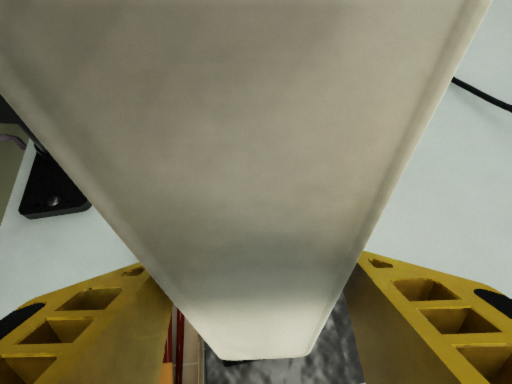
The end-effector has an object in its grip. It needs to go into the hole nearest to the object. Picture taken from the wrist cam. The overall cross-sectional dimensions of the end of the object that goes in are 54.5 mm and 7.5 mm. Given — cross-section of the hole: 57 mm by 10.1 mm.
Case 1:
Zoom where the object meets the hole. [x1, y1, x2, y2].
[130, 84, 430, 384]
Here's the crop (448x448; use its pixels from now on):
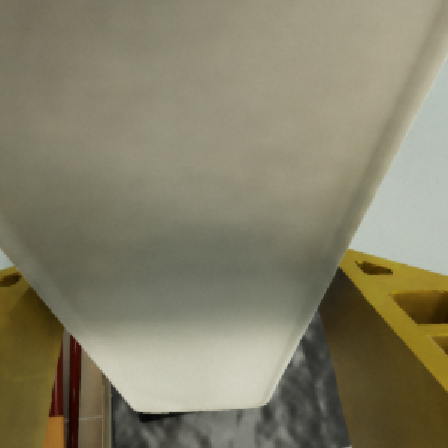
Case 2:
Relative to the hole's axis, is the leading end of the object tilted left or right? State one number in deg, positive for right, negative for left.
1
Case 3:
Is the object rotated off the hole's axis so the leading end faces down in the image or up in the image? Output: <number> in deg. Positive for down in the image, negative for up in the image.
5
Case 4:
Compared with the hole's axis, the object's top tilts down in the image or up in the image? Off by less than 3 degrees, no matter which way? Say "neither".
up
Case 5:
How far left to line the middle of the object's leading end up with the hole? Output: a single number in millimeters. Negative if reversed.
1
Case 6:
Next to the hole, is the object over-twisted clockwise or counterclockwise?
clockwise
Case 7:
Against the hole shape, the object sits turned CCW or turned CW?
CW
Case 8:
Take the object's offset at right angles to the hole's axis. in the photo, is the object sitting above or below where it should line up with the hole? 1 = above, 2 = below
2
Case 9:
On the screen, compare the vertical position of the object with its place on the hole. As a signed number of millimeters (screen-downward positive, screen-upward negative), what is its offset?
+3 mm
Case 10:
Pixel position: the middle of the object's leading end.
(200, 401)
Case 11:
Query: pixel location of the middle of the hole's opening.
(199, 399)
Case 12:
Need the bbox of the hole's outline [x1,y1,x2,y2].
[137, 375, 261, 423]
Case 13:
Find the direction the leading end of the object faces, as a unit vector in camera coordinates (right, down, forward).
[0.05, 0.62, 0.79]
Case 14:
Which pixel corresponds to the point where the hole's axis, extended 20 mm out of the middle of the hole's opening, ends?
(198, 394)
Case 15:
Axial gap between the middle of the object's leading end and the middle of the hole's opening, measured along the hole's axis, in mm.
Can't tell exactly when looking along the axis: roughly 12 to 37 mm. A look from the side would settle it.
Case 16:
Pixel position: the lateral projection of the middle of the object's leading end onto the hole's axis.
(198, 393)
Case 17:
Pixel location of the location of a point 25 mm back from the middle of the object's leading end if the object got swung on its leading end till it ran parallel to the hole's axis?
(199, 394)
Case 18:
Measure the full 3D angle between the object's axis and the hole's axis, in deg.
5
